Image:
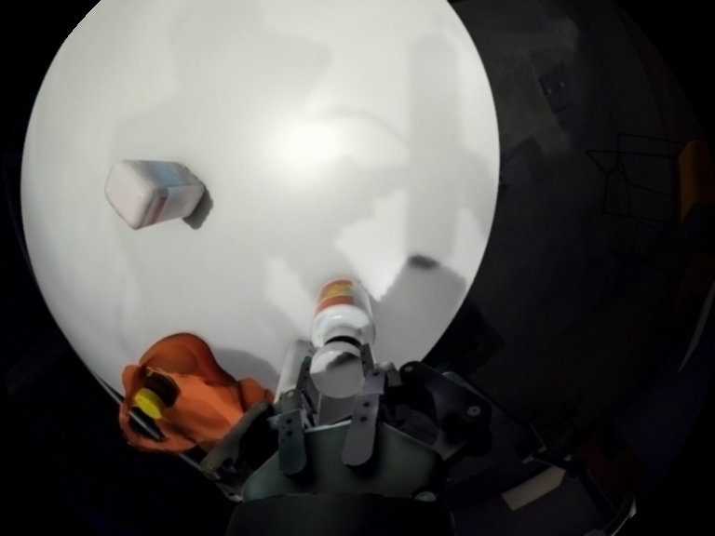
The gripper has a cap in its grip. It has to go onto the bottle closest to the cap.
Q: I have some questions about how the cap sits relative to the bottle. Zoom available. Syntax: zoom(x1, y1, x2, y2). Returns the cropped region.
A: zoom(260, 300, 360, 400)
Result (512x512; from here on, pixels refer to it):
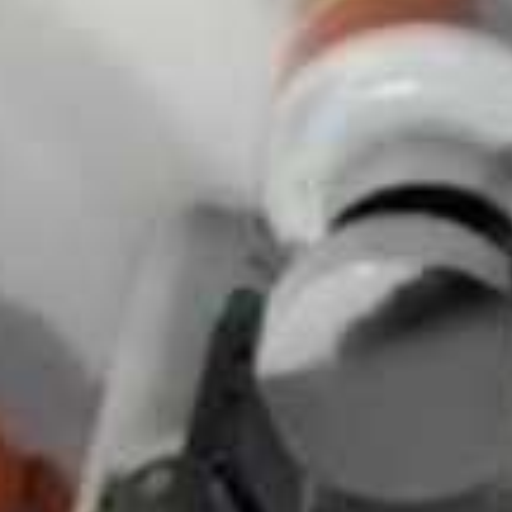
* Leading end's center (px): (403, 325)
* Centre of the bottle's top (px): (424, 269)
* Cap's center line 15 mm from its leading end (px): (403, 383)
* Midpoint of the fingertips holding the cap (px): (408, 325)
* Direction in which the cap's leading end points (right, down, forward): [-0.06, -0.18, 0.98]
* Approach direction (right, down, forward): [-0.05, -0.32, 0.95]
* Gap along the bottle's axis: 14 mm
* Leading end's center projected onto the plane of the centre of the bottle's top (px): (404, 268)
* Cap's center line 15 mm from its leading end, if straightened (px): (402, 396)
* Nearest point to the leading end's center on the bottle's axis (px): (424, 327)
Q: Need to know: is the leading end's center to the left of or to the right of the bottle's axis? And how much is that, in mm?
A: Left, 3 mm
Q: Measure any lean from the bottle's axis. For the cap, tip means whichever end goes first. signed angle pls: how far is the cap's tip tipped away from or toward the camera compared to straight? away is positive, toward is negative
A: +9°
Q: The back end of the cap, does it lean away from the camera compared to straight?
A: No
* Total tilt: 9°
